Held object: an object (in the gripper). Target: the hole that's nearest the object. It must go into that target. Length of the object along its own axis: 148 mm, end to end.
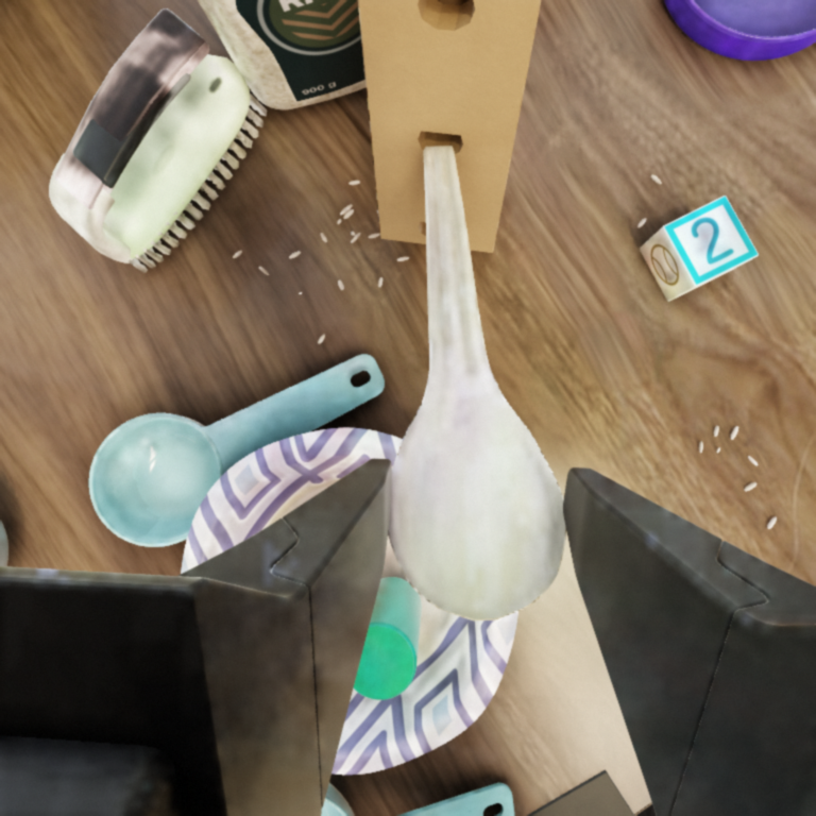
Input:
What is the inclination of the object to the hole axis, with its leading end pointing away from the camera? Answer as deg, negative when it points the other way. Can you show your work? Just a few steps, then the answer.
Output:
Leading end at (438, 150)
50 mm back along its center line: (449, 256)
If it were straight, that would be at (412, 270)
The difference has a component of 17.5 px closer to the camera
At about 2.23 px/mm, that's 17.5 / 2.23 = 7.8 mm
Its back end leans asin(7.8 / 50) = 9° that way, so its leading end points farther from the camera
Answer: +9
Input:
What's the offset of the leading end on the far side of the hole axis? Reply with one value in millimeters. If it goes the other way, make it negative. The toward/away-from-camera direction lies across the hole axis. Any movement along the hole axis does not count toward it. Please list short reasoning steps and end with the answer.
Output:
Leading end at (438, 150), hole at (440, 144)
Gap along the axis ≈ 2.9 mm
Pushed straight in, it lands at (439, 144)
Its miss has a component of 0.1 px closer to the camera
Scale that way ≈ 2.53 px/mm
Offset = 0.1 / 2.53 = 0.0 mm
Answer: 0.0
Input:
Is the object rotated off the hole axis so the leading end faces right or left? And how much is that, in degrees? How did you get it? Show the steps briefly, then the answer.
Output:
Leading end at (438, 150)
50 mm back along its center line: (449, 256)
If it were straight, that would be at (412, 270)
The difference has a component of 32.3 px right
At about 3.44 px/mm, that's 32.3 / 3.44 = 9.4 mm
Its back end leans asin(9.4 / 50) = 11° that way, so its leading end points left
Answer: Left, 11°
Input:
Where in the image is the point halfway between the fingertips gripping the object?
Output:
(467, 487)
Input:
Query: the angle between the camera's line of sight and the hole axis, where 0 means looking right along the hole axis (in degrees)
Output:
40°
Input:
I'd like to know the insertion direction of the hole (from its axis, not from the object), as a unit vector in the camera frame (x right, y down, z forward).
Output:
[0.18, -0.90, 0.39]
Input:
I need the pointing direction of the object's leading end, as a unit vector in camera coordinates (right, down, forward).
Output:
[-0.03, -0.85, 0.52]
